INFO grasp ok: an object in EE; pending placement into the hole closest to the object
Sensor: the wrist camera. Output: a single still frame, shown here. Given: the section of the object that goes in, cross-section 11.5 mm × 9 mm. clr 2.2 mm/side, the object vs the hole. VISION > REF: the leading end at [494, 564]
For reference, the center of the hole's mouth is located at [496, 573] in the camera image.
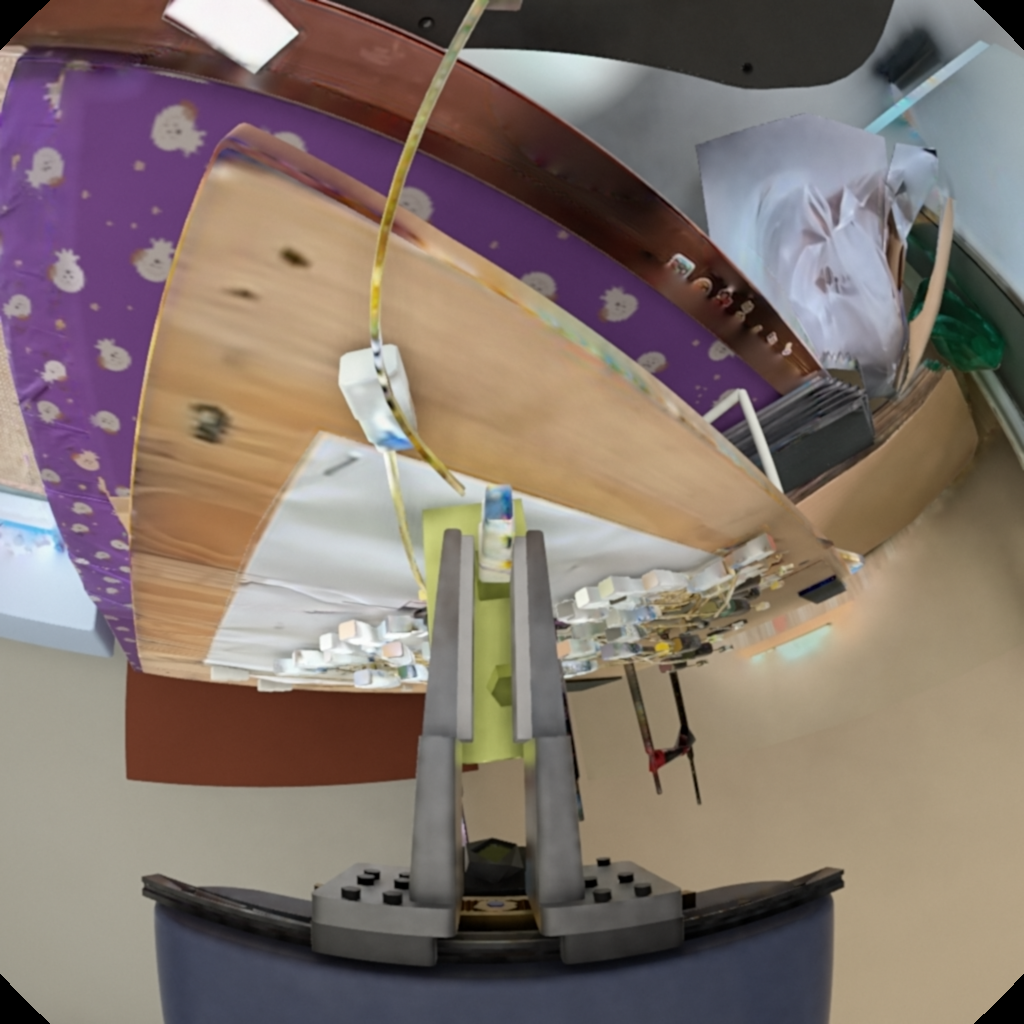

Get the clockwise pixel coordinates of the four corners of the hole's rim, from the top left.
[470, 551], [515, 545], [522, 596], [475, 601]
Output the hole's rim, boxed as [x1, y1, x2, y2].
[470, 545, 522, 601]
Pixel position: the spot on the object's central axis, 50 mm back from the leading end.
[503, 443]
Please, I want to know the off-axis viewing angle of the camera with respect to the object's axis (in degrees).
27°
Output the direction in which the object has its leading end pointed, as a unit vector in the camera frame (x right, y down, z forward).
[-0.06, 0.55, 0.83]
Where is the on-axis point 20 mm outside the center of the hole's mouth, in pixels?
[493, 544]
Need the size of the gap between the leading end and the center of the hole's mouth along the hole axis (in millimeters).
6.8 mm
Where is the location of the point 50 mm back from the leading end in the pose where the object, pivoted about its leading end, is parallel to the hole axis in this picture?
[484, 460]
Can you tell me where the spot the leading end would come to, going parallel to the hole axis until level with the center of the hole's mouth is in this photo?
[495, 573]
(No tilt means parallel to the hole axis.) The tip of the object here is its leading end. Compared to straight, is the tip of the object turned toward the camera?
Yes
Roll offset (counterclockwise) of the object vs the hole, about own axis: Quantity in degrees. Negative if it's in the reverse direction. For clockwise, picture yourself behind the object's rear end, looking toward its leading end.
-5
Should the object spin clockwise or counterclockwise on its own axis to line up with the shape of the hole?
Counterclockwise
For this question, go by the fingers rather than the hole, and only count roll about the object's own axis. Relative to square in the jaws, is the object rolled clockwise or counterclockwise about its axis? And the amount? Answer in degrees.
Counterclockwise, 1°
